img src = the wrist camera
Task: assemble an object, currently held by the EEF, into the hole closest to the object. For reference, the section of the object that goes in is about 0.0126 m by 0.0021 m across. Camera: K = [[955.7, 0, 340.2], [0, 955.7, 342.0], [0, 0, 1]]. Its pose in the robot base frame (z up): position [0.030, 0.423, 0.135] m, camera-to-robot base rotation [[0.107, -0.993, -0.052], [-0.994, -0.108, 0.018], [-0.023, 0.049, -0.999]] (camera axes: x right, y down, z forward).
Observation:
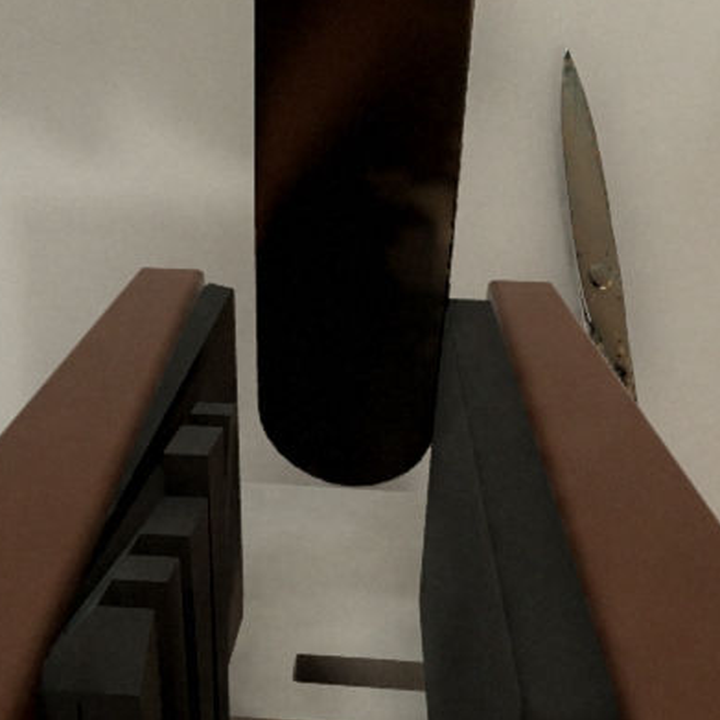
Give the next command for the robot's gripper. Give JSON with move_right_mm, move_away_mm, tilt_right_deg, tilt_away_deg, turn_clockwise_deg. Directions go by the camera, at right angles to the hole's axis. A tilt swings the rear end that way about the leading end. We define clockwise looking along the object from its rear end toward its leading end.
{"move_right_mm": 3.7, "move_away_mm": 0.3, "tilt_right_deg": 0, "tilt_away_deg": 14, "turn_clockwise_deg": -7}

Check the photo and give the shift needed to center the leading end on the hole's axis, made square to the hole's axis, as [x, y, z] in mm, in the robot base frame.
[0.3, -3.7, -0.2]

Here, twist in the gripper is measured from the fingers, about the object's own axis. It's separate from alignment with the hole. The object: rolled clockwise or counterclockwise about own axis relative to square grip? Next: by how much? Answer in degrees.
9 deg clockwise

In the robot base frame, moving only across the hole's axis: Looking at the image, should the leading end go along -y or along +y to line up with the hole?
-y

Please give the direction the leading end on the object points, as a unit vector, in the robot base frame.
[-0.86, -0.05, -0.50]

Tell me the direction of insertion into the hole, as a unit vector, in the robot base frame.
[-0.96, -0.06, -0.28]

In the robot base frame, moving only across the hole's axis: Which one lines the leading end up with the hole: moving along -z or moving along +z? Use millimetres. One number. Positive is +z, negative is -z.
-0.2

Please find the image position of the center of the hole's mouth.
(381, 673)

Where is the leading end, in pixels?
(344, 476)

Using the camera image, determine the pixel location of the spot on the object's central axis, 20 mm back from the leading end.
(354, 231)

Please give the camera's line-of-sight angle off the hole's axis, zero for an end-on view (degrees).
52

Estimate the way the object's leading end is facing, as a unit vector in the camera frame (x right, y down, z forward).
[-0.03, 0.84, 0.55]

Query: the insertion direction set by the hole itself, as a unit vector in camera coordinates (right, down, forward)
[-0.04, 0.94, 0.33]

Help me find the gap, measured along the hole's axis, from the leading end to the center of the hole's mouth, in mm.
17.3

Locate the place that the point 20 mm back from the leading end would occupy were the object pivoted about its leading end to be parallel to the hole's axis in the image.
(356, 206)

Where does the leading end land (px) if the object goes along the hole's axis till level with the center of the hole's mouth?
(334, 672)
